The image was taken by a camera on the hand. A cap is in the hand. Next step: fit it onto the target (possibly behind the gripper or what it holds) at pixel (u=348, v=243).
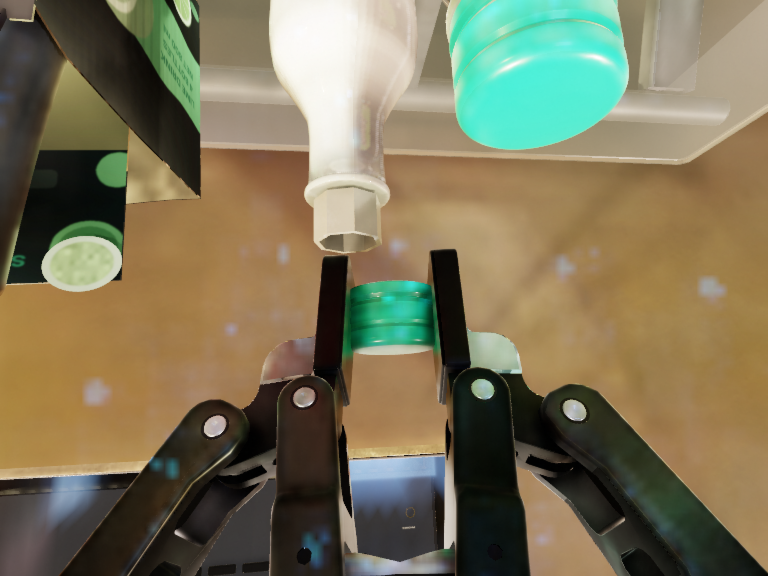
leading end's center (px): (390, 292)
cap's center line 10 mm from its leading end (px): (392, 326)
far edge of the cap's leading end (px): (389, 302)
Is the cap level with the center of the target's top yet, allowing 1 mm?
no
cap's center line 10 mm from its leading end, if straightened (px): (392, 326)
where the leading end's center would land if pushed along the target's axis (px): (388, 239)
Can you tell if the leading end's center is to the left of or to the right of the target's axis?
right
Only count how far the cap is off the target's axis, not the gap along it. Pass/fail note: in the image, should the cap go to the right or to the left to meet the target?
To the left
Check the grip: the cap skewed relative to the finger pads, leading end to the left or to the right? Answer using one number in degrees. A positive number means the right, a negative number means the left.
0
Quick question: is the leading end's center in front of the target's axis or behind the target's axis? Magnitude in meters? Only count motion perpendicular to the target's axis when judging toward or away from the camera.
0.0021 m in front
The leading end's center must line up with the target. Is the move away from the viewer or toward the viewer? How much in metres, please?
0.0021 m away
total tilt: 2°
